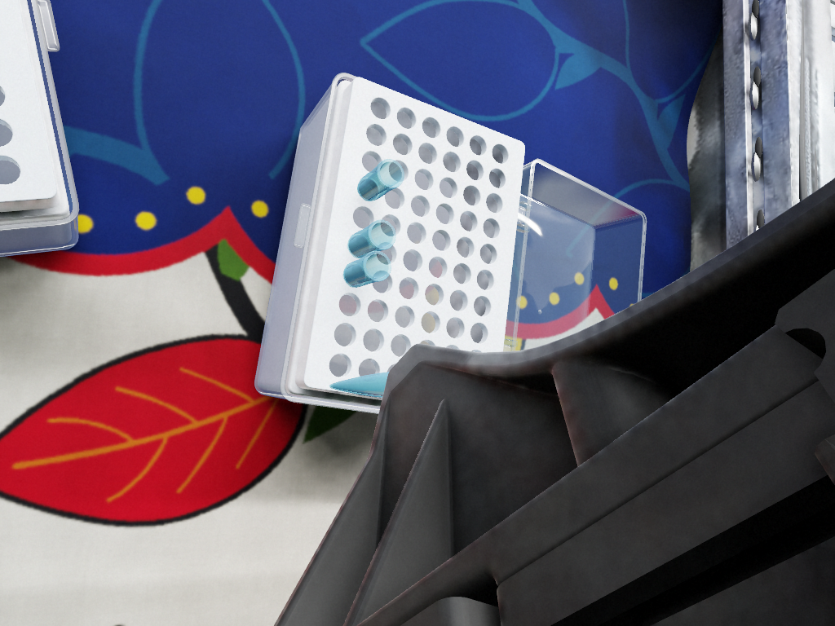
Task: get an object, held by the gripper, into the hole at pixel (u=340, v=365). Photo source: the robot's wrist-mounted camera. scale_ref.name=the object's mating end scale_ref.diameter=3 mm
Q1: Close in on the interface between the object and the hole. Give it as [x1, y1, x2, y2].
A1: [280, 300, 400, 420]
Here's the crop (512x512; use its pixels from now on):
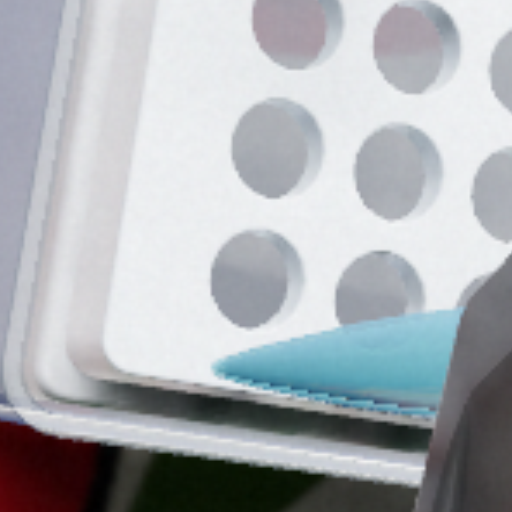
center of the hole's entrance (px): (258, 280)
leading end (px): (220, 368)
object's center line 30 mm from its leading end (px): (375, 365)
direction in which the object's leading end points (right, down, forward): [-0.47, 0.11, 0.88]
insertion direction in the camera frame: [-0.46, 0.10, 0.88]
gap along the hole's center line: 3.4 mm
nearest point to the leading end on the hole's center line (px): (273, 279)
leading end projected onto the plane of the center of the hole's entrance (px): (205, 367)
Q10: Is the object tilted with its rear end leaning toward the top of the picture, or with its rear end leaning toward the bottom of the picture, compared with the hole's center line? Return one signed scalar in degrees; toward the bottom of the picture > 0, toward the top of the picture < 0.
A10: -1
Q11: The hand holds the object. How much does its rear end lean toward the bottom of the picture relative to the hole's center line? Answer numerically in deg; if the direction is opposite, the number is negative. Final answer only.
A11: -1
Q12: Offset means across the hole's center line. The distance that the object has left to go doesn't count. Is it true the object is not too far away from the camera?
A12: Yes
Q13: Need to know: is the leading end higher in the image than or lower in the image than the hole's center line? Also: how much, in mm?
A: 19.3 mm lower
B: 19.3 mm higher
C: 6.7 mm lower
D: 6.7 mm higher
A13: C
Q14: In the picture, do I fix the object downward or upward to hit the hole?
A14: Fix it upward in the picture.
